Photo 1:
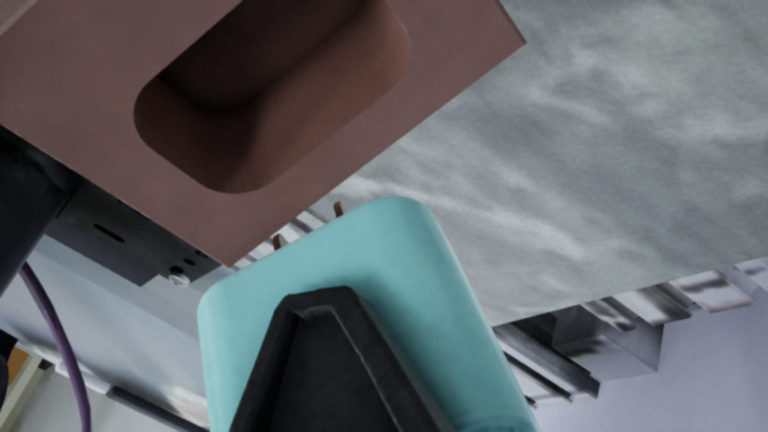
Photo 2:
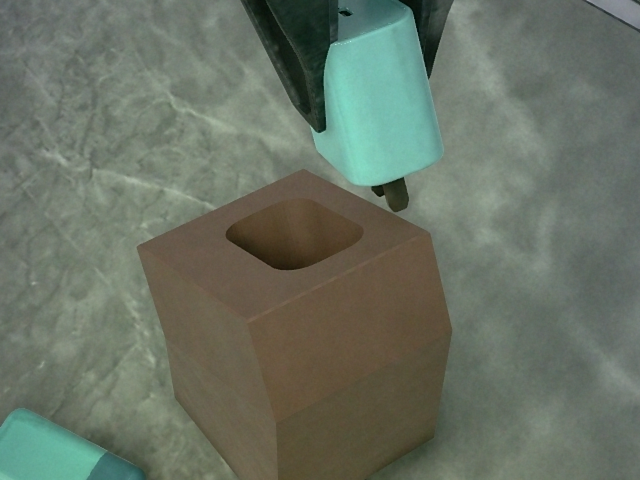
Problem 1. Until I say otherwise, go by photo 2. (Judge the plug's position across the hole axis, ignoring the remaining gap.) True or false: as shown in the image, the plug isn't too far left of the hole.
True
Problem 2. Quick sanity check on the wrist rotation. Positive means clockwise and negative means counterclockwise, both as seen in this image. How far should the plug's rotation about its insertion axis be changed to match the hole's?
-11°
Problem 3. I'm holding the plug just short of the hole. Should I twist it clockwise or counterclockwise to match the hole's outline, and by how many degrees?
Counterclockwise, 11 degrees.
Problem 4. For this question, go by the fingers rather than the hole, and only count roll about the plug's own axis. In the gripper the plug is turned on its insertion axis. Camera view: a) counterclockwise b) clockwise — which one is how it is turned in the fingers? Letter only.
b
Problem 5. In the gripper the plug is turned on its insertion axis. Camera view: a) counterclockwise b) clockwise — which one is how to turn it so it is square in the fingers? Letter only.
a
